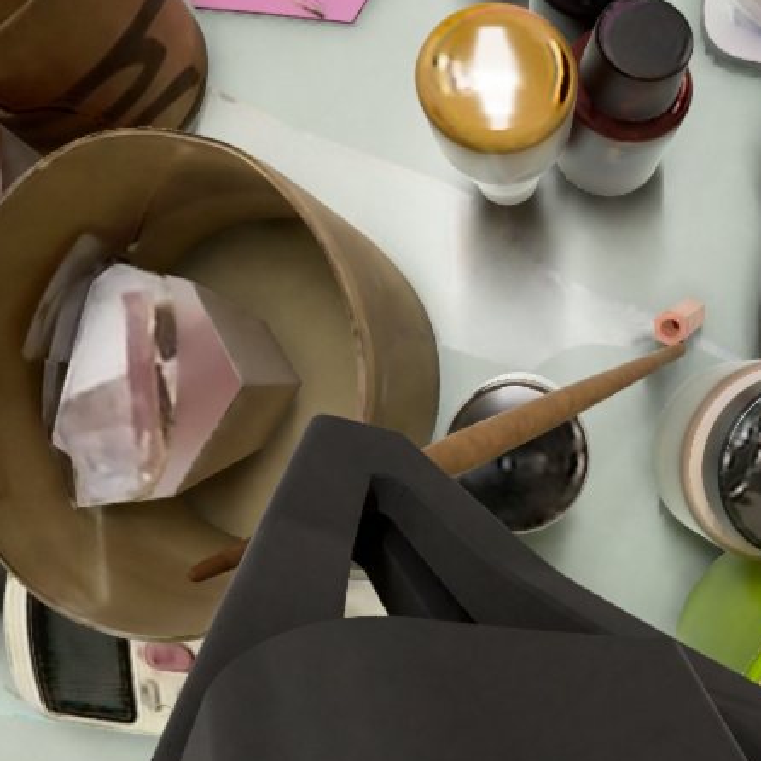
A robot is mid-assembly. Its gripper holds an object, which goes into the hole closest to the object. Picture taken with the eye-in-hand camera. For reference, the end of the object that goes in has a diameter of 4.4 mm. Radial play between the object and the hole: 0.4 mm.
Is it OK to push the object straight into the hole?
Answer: No. Tilt the object's rear end 9.2° to the right, pivoting on its leading end. Move the object 3.5 mm to the left and 5.3 mm toward the top of the picture. Then slide it straight in.
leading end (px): (681,348)
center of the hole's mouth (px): (670,328)
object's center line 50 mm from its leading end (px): (610,381)
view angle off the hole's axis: 11.8°
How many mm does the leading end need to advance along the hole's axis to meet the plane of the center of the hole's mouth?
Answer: Can't tell exactly from nearly end-on: about 0 to 21 mm. A look from the side would settle it.
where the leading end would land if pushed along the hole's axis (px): (682,347)
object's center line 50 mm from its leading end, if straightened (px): (646,381)
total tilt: 9.2°
